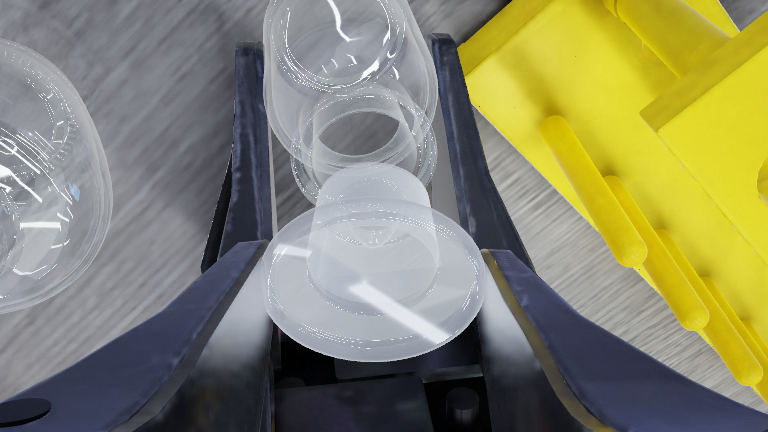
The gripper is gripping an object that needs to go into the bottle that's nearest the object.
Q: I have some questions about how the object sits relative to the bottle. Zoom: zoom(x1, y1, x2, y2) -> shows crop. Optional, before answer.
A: zoom(150, 0, 570, 420)
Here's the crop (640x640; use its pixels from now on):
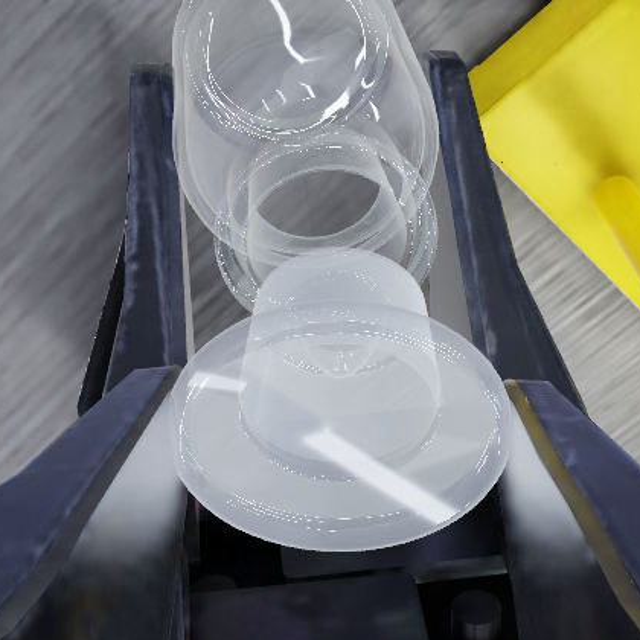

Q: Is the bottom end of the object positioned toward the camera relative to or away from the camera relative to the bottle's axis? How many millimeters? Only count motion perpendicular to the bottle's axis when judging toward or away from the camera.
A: 7.5 mm toward

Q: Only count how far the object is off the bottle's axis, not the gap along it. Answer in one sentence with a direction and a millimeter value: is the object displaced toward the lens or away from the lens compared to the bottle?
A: It is displaced 7.5 mm toward the lens.

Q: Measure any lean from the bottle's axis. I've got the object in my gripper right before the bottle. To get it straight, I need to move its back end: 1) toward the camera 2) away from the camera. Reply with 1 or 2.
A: 1

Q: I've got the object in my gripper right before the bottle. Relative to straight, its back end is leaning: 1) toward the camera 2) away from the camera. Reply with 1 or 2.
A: 2

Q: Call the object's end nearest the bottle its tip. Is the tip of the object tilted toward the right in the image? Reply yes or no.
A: yes

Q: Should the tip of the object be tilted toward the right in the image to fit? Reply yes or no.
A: no
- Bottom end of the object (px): [340, 314]
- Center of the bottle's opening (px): [327, 244]
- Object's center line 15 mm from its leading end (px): [339, 401]
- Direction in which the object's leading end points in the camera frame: [-0.01, -0.68, 0.74]
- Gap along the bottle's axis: 29.6 mm
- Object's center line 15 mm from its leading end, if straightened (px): [355, 386]
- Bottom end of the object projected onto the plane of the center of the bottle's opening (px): [316, 201]
